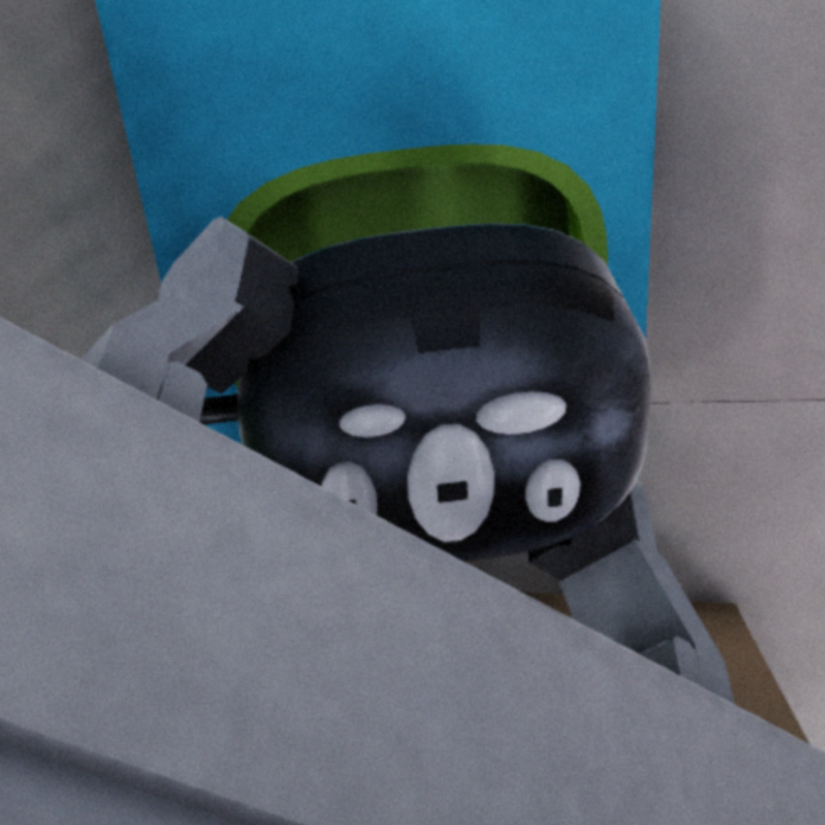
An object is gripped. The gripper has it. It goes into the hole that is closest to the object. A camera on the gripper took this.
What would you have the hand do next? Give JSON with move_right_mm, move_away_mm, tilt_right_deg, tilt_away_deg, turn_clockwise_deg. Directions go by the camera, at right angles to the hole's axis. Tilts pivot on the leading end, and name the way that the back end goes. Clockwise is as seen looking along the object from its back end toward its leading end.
{"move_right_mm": -1.0, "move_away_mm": 0.9, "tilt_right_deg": 1, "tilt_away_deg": -4, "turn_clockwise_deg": 0}
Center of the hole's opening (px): (414, 303)
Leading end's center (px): (431, 356)
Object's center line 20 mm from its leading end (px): (448, 431)
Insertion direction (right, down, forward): [-0.09, -0.49, 0.87]
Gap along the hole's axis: 20.7 mm
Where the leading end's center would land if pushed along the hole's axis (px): (417, 298)
